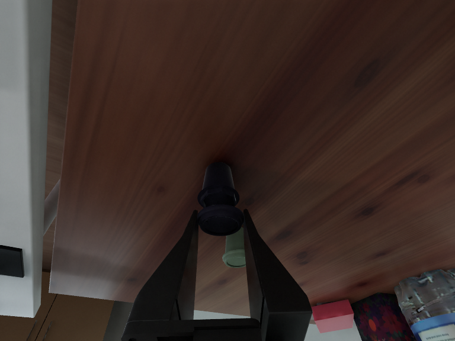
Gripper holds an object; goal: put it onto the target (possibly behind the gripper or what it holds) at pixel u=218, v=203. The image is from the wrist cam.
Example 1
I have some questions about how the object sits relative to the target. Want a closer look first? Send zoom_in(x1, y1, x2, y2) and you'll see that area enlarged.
zoom_in(180, 180, 280, 280)
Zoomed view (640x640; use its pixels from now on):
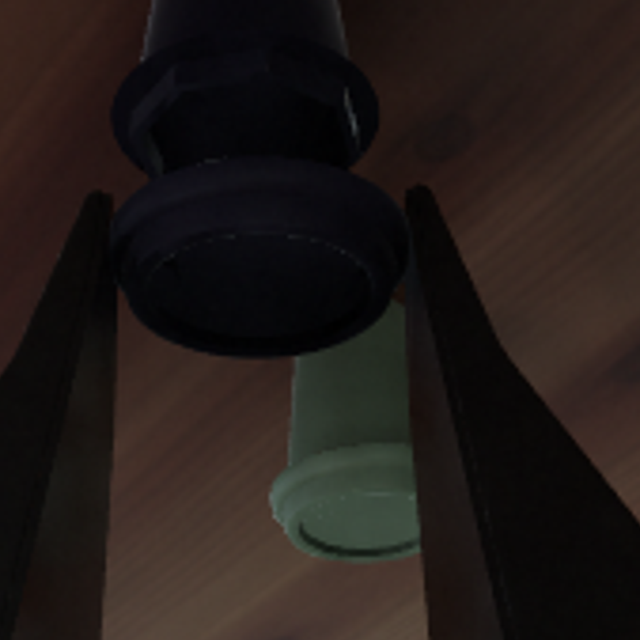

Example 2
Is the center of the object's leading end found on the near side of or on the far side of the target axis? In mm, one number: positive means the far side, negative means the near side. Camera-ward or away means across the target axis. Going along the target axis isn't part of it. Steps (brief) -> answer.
Leading end at (259, 242), target at (244, 147)
Gap along the axis ≈ 18.3 mm
Pushed straight on, it lands at (257, 122)
Its miss has a component of 24.9 px to the near side
Scale that way ≈ 4.86 px/mm
Offset = 24.9 / 4.86 = 5.1 mm
Final answer: -5.1

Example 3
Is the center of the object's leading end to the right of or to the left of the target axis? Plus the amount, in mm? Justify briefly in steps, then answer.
Leading end at (259, 242), target at (244, 147)
Gap along the axis ≈ 18.3 mm
Pushed straight on, it lands at (257, 122)
Its miss has a component of 13.1 px right
Scale that way ≈ 7.74 px/mm
Offset = 13.1 / 7.74 = 1.7 mm
Final answer: 1.7 mm right

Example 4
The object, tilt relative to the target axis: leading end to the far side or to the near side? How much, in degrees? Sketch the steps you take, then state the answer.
Leading end at (259, 242)
10 mm back along its center line: (259, 319)
If it were straight, that would be at (260, 316)
The difference has a component of 2.3 px to the far side
At about 4.74 px/mm, that's 2.3 / 4.74 = 0.5 mm
Its back end leans asin(0.5 / 10) = 3° that way, so its leading end points to the near side
Final answer: 3° to the near side
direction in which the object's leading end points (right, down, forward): [-0.02, -0.73, 0.69]
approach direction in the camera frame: [-0.03, -0.69, 0.72]
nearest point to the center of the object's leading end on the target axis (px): (245, 267)
